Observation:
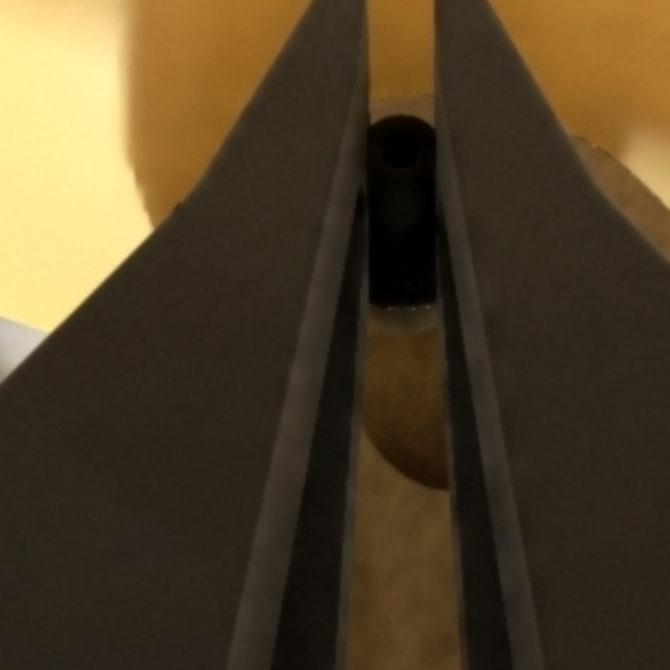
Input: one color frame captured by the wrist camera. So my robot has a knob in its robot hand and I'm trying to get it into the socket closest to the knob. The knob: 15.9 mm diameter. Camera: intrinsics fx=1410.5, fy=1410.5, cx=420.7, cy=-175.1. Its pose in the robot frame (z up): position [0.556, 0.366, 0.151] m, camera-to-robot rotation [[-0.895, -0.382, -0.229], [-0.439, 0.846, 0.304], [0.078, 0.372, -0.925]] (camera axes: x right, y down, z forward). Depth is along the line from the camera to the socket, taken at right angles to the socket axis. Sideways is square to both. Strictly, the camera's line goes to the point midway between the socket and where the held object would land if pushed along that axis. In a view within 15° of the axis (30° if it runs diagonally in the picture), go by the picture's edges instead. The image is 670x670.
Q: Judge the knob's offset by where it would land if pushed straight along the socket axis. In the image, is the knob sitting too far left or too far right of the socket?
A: Left
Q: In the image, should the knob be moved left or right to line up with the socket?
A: Right
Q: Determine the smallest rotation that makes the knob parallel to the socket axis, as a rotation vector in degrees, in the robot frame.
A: [-5, -7, -8]
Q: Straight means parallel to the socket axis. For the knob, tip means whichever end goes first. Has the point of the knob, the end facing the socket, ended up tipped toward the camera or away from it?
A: Toward the camera
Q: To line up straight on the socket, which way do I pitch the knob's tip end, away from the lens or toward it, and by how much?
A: Away from the lens, 2°
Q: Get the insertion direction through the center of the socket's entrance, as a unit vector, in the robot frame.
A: [-0.27, 0.81, -0.52]
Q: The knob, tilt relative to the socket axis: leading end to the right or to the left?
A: Right
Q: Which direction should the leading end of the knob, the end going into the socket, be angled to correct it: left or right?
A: left
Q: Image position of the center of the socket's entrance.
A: [453, 381]
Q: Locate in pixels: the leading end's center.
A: [404, 278]
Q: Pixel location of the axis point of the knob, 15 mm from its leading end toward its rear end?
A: [401, 189]
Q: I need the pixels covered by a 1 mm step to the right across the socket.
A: 10.4
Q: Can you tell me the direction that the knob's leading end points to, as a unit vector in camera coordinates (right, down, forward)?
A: [0.01, 0.70, 0.72]
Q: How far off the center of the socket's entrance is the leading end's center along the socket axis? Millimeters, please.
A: 22.7 mm
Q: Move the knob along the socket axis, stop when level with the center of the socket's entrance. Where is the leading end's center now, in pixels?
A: [370, 358]
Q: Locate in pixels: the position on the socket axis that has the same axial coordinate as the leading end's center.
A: [500, 305]
